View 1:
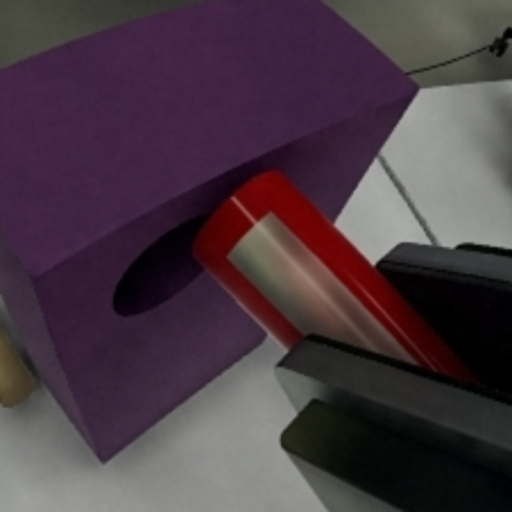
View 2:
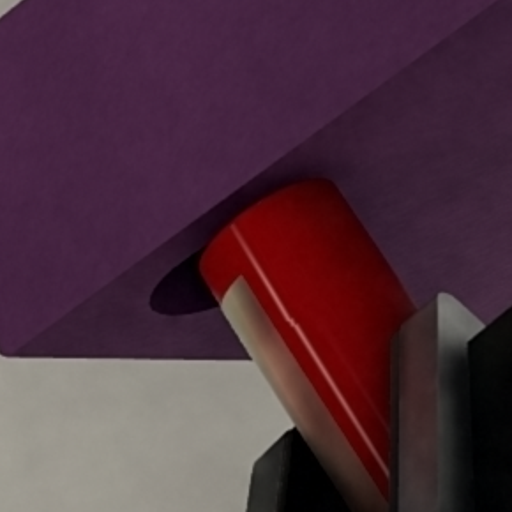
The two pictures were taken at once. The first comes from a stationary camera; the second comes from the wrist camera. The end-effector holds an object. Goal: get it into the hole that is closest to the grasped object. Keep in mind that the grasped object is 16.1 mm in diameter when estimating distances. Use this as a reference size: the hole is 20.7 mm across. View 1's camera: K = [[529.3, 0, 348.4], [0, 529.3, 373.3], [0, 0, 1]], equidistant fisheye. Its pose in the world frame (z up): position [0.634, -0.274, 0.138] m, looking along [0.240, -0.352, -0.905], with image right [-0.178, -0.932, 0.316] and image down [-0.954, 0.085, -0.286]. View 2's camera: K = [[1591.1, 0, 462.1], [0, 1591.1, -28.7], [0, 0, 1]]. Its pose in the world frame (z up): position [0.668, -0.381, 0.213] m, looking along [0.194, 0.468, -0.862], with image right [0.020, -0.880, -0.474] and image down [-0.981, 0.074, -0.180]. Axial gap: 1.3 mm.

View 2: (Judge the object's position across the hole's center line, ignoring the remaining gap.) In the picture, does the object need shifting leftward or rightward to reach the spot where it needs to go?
It needs shifting leftward.
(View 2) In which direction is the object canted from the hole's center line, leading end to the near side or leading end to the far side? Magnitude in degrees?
0°
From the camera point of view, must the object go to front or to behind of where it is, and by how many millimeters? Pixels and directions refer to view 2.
To behind, 11 mm
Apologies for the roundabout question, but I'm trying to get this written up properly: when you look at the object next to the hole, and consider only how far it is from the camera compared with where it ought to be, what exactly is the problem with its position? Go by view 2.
It's too close to the camera
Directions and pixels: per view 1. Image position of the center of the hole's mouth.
(172, 266)
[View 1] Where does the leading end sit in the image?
(235, 213)
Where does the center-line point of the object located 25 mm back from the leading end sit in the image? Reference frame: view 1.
(366, 346)
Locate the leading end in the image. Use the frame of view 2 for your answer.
(266, 226)
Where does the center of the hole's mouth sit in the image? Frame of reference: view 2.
(240, 264)
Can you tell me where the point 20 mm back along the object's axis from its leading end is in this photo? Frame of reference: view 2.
(373, 389)
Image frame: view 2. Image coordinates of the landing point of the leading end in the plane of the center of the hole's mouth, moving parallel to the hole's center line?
(261, 215)
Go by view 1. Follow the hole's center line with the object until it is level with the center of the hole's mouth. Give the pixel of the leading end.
(229, 206)
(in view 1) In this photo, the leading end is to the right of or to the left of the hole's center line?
Right
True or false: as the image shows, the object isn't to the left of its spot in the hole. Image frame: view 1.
True
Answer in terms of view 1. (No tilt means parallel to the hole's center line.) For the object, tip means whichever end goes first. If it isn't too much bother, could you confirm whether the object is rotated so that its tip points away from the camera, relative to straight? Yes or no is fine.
No
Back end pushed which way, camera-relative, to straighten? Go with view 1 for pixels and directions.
Toward the camera.
